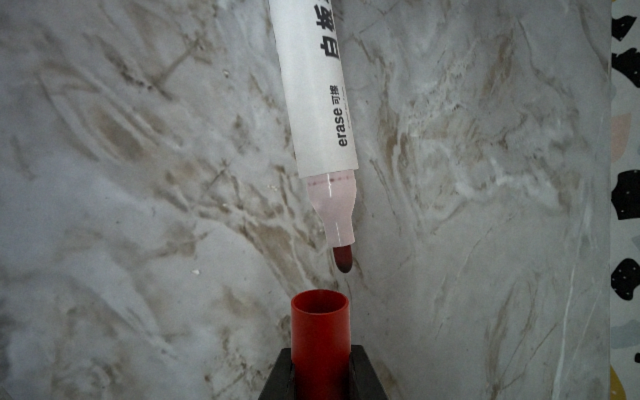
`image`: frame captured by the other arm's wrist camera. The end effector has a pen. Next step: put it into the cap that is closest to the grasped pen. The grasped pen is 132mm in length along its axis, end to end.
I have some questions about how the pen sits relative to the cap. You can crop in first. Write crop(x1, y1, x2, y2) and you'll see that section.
crop(240, 150, 410, 320)
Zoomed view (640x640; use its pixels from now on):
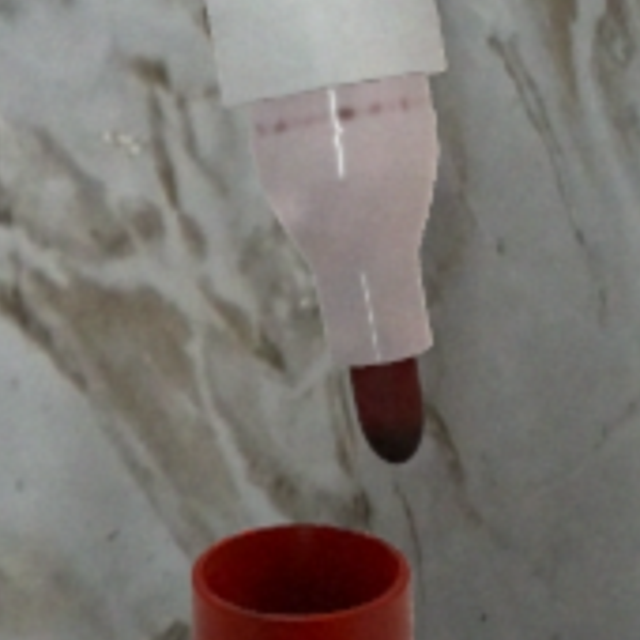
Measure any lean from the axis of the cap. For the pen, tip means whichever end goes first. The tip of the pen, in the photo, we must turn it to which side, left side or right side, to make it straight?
left
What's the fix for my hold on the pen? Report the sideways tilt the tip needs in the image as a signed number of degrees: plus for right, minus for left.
-9.2°
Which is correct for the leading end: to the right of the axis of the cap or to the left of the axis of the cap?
right
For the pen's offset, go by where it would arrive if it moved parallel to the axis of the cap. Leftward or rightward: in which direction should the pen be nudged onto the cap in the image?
Leftward
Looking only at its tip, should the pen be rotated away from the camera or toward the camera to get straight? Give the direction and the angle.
Away from the camera, 4.9°
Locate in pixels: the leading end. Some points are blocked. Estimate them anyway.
(399, 464)
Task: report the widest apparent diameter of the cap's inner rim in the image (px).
190
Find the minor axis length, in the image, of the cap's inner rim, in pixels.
85
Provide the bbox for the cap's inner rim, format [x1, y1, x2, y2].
[205, 528, 395, 613]
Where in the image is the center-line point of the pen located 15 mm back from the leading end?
(363, 253)
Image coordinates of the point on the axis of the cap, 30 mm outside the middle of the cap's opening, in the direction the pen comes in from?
(294, 144)
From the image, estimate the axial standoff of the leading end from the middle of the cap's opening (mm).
7.4
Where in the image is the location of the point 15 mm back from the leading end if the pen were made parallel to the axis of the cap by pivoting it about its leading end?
(399, 253)
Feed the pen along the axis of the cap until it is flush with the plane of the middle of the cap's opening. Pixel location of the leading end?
(400, 563)
